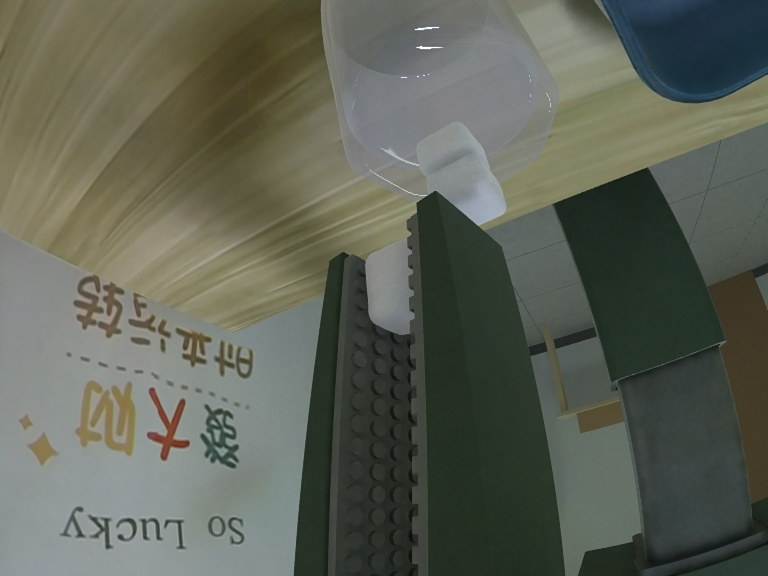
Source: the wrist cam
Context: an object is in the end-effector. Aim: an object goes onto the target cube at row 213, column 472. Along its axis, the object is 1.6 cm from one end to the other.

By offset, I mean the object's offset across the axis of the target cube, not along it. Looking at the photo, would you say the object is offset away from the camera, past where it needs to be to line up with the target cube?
No
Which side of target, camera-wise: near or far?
Near.
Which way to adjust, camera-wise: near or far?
Far.
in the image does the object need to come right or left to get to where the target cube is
right
